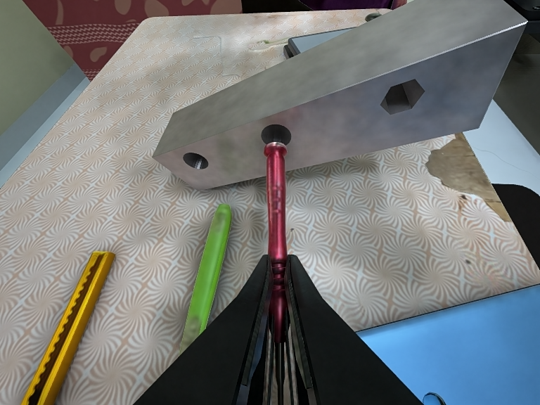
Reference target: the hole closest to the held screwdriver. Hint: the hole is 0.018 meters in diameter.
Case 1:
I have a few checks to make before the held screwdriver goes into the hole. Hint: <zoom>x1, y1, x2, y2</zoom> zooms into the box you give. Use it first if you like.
<zoom>210, 110, 350, 250</zoom>
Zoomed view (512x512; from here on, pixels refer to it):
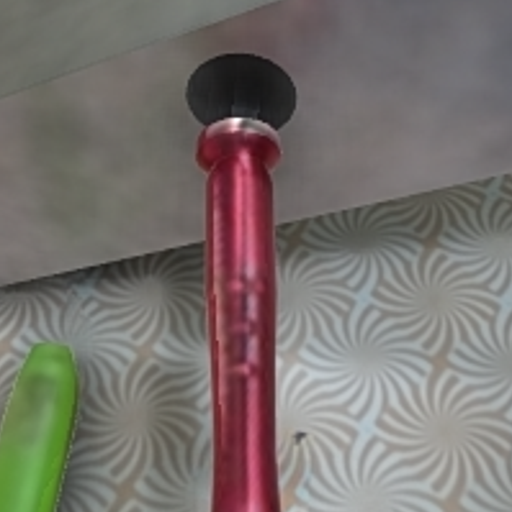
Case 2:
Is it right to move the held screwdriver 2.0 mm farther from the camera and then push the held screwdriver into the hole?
Not yet. That move goes the wrong way. Swing the held screwdriver's tail end 6 degrees left and 6 degrees closer to the camera, pivoting on its leading end. Shift the held screwdriver 2.0 mm closer to the camera. Then slide it straight in.
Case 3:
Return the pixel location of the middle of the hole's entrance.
[241, 98]
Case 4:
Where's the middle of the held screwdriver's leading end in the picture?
[238, 140]
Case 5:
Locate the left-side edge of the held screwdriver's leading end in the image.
[196, 139]
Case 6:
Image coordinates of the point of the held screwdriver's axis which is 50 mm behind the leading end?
[244, 441]
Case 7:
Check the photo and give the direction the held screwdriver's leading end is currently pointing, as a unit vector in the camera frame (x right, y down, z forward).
[-0.01, -0.92, 0.40]
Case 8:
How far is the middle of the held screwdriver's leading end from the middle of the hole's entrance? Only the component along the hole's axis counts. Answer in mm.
7.3 mm
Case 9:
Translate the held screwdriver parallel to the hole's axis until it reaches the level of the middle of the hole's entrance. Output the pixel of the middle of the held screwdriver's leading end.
[241, 108]
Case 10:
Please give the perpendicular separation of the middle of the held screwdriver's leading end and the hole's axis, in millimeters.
2.0 mm
